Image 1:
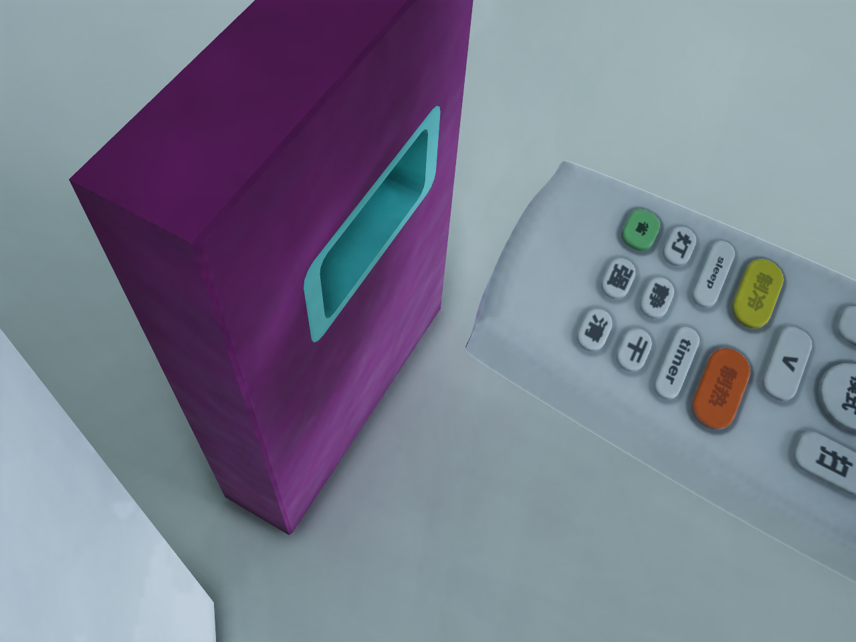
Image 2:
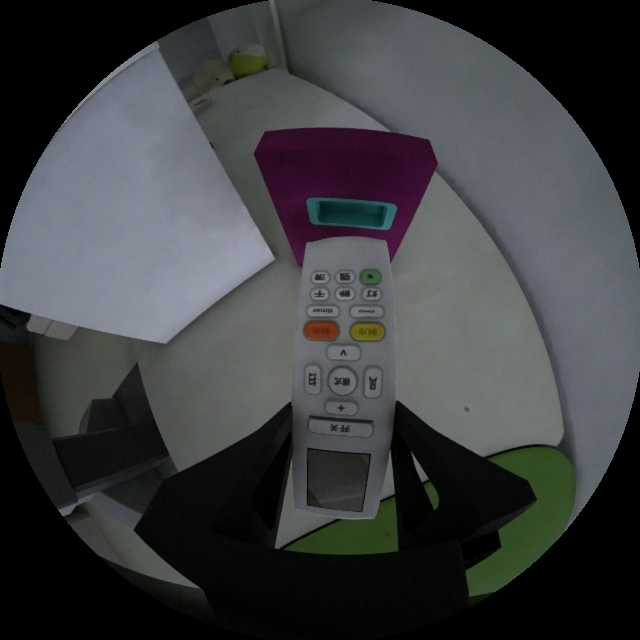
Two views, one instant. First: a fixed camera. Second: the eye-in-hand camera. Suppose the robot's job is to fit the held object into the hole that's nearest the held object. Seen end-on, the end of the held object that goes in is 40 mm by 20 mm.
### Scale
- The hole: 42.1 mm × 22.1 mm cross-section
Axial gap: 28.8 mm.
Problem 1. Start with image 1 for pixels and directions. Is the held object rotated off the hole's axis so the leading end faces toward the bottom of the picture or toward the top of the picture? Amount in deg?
1° up
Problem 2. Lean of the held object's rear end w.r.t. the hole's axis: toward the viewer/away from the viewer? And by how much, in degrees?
9° away
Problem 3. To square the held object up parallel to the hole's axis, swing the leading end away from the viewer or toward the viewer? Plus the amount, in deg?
9° away
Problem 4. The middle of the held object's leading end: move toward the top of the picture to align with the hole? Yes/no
No
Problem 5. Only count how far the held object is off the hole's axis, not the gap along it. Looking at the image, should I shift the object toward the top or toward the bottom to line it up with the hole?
Shift it toward the bottom of the image.
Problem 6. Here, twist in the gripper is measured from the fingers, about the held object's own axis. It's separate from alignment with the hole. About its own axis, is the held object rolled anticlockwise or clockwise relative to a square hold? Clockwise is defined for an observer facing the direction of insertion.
Anticlockwise
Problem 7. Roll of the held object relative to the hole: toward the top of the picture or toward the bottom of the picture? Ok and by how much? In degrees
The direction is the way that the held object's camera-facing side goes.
7° down
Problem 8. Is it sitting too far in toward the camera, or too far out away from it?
Too far in toward the camera
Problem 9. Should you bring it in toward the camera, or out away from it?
Out away from it
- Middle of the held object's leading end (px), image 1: (503, 250)
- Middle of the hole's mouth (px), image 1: (377, 223)
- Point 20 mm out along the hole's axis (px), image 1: (460, 263)
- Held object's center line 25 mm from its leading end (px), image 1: (622, 310)
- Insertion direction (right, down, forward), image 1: [-0.87, -0.44, 0.22]
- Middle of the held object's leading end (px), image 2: (347, 242)
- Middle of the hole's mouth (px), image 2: (351, 214)
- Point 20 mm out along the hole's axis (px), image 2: (349, 241)
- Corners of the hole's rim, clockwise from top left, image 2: (315, 200), (388, 206), (382, 227), (318, 222)
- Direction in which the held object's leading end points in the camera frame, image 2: [0.03, -1.00, 0.06]
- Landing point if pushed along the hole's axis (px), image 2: (349, 200)
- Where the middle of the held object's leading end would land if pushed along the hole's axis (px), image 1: (373, 188)
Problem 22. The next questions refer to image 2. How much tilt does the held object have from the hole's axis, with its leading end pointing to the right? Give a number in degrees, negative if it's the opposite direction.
-4
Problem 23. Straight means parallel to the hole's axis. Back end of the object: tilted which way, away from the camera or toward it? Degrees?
Away from the camera, 8°
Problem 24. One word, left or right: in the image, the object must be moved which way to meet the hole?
right
